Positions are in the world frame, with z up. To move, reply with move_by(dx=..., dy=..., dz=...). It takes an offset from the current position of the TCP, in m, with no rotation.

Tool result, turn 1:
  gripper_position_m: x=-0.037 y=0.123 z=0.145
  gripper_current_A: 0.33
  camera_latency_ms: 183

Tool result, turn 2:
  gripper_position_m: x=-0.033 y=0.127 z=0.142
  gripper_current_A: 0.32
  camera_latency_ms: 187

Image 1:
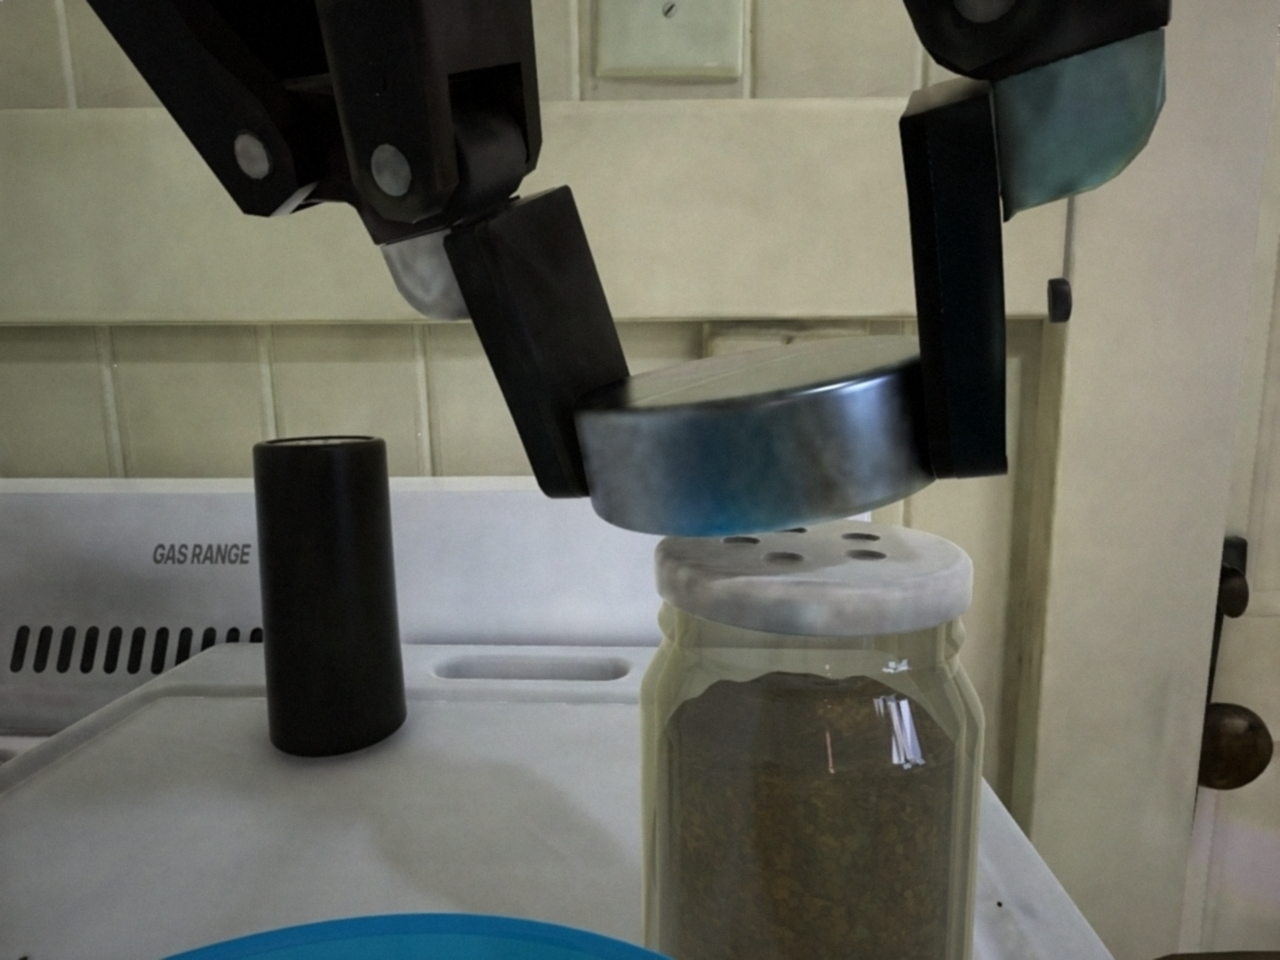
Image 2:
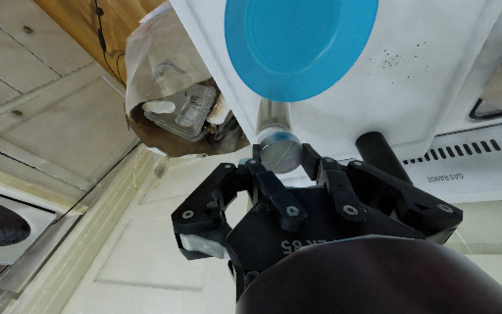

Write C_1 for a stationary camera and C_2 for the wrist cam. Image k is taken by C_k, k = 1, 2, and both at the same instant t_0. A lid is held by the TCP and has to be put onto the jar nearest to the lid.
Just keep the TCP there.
move_by(dx=0.000, dy=0.000, dz=0.000)

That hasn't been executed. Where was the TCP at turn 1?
x=-0.037 y=0.123 z=0.145
